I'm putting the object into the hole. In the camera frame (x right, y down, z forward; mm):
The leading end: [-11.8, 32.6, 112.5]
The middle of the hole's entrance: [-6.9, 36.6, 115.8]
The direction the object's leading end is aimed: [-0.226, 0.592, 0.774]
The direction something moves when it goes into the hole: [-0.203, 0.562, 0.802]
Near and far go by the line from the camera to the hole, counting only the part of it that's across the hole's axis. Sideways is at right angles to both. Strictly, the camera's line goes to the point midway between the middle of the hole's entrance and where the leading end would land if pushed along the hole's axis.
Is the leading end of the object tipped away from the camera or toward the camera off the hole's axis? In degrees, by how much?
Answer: Toward, 2.7 deg

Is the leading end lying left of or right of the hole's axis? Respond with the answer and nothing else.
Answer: Left

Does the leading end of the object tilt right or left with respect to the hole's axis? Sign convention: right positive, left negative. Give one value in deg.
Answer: -0.5
